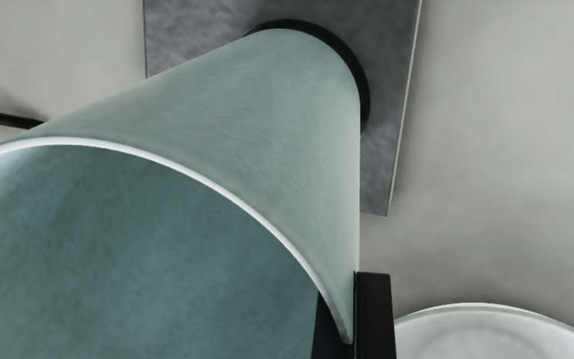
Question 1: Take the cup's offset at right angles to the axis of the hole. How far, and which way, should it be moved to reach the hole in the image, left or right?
0.9 mm right
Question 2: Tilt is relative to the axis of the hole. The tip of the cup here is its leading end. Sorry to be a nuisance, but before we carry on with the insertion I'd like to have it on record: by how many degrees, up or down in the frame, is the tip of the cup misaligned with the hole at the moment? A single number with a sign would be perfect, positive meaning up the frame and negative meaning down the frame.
+5°
